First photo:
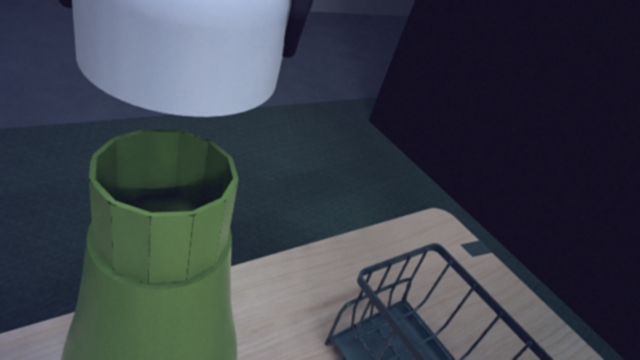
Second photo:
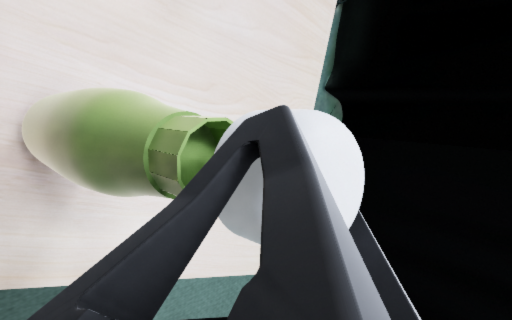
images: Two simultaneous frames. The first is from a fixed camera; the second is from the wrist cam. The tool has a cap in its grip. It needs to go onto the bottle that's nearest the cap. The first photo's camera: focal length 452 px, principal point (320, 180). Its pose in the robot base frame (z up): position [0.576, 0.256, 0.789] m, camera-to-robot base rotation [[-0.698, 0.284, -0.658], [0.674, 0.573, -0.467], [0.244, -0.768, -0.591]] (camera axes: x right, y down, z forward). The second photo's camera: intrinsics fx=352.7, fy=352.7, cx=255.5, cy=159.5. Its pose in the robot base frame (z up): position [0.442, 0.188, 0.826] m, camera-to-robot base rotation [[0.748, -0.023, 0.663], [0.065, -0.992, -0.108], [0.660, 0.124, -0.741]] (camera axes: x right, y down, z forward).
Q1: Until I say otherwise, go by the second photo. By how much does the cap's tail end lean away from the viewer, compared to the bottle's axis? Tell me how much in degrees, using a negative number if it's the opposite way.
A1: 0

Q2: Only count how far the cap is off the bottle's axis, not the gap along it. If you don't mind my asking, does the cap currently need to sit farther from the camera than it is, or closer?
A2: farther

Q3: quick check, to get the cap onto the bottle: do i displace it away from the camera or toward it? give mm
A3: away from the camera, 2 mm

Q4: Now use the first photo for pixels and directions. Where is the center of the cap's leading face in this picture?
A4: (183, 64)

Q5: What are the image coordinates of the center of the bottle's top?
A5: (167, 168)

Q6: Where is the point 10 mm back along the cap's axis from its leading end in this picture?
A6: (186, 22)

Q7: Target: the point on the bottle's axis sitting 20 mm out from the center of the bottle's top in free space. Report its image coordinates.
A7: (170, 102)

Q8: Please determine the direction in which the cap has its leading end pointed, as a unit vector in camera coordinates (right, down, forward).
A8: [-0.25, 0.76, 0.61]

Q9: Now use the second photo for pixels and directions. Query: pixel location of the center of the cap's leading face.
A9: (262, 174)

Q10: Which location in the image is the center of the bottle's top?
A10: (217, 163)

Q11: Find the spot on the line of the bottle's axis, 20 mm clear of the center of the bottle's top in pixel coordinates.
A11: (249, 170)

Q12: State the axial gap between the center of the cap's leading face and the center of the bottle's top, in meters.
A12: 0.030

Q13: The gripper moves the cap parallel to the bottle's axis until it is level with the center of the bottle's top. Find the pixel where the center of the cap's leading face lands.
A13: (212, 163)

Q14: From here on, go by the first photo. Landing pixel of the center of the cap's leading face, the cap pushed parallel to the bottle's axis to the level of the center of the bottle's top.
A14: (176, 165)
